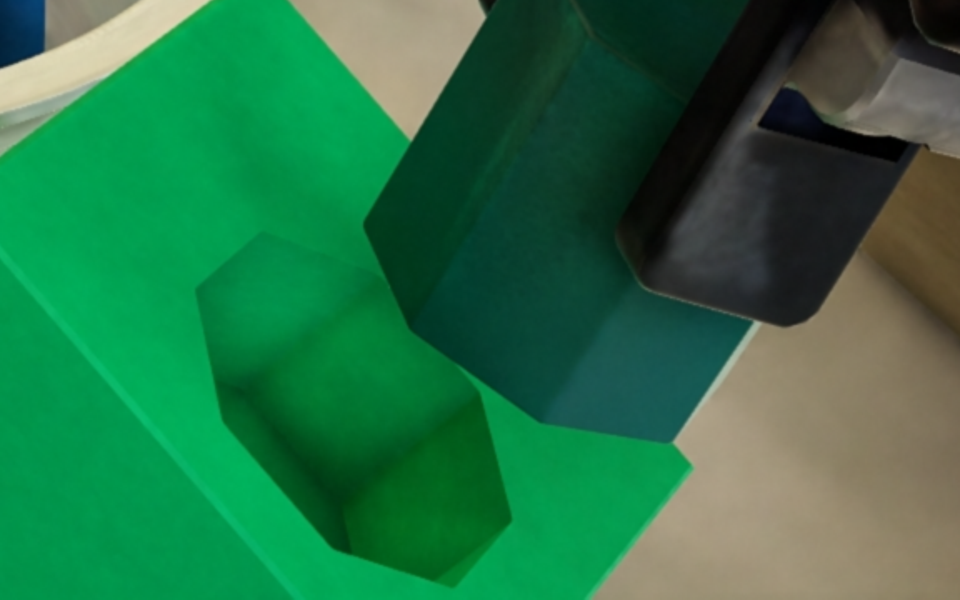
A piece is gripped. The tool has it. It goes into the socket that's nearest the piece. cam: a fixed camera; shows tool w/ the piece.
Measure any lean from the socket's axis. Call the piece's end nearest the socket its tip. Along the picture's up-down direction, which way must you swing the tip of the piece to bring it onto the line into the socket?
Upward

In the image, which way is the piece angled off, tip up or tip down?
Tip down

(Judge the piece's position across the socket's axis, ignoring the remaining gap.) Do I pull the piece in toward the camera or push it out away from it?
Pull it in toward the camera, 10.2 mm.

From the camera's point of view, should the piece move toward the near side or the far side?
Toward the near side.

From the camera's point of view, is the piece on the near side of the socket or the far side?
The far side.
